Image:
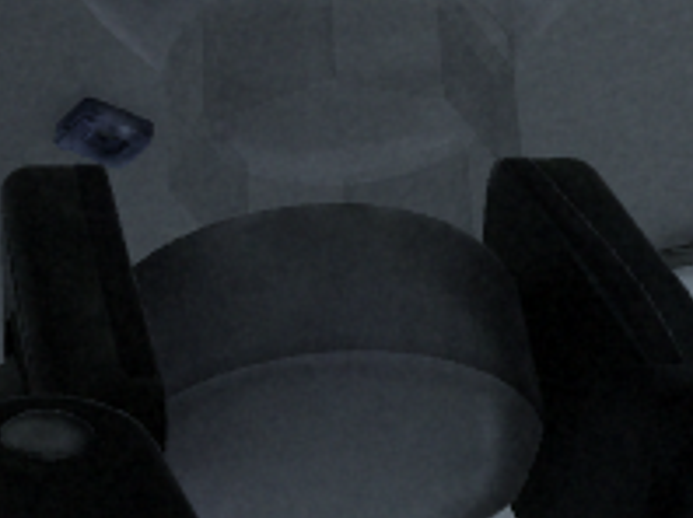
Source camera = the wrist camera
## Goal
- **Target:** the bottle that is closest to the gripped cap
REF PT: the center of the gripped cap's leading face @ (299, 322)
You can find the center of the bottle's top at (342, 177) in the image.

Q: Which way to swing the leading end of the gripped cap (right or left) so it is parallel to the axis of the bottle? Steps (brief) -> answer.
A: Leading end at (299, 322)
10 mm back along its center line: (319, 448)
If it were straight, that would be at (303, 448)
The difference has a component of 15.7 px right
At about 15.28 px/mm, that's 15.7 / 15.28 = 1.0 mm
Its back end leans asin(1.0 / 10) = 6° that way, so its leading end points left
Answer: right

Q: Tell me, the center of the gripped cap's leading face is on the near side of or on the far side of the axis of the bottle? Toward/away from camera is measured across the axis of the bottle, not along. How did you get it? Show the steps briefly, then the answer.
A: Leading end at (299, 322), bottle at (342, 177)
Gap along the axis ≈ 9.0 mm
Pushed straight on, it lands at (296, 217)
Its miss has a component of 38.5 px to the far side
Scale that way ≈ 8.48 px/mm
Offset = 38.5 / 8.48 = 4.5 mm
Answer: far side

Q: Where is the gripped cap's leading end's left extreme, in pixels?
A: (85, 345)

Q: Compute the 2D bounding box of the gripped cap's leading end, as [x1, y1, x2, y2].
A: [86, 194, 518, 434]

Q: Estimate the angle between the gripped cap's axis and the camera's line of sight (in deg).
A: 57

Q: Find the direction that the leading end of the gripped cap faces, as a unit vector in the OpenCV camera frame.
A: [-0.02, -0.79, 0.61]

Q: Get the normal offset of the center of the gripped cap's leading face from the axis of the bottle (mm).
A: 5.6
